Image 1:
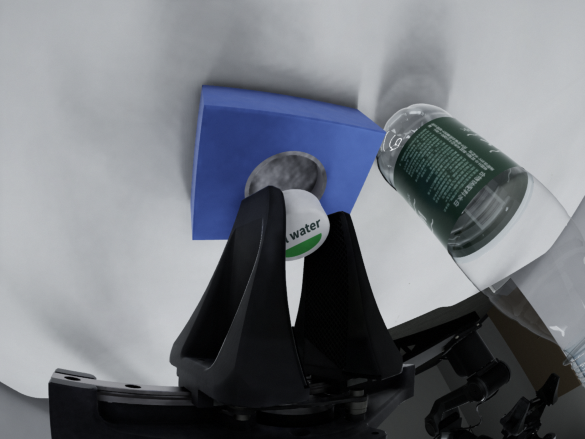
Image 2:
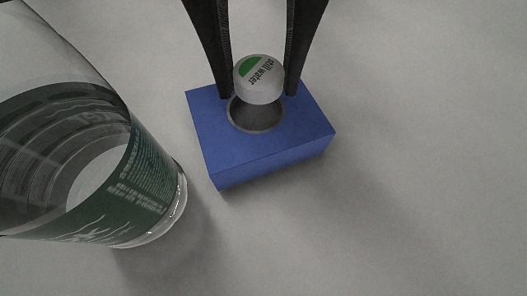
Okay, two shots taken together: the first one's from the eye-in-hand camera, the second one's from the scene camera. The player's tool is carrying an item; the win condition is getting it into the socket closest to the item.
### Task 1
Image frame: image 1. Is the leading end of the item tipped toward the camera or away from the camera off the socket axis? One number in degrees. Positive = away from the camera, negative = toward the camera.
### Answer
0

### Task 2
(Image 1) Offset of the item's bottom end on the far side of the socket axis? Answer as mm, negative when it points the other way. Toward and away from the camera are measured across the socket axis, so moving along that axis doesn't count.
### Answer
1.6
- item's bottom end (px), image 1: (287, 218)
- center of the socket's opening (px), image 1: (287, 189)
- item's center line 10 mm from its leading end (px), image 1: (294, 233)
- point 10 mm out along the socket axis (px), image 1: (293, 201)
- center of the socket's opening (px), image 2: (255, 108)
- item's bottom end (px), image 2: (258, 85)
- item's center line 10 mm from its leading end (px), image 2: (258, 73)
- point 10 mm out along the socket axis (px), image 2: (255, 99)
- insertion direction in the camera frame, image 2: [-0.03, 0.47, 0.88]
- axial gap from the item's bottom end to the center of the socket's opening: 16.7 mm
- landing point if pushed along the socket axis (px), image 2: (258, 102)
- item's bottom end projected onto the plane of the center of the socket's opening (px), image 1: (278, 196)
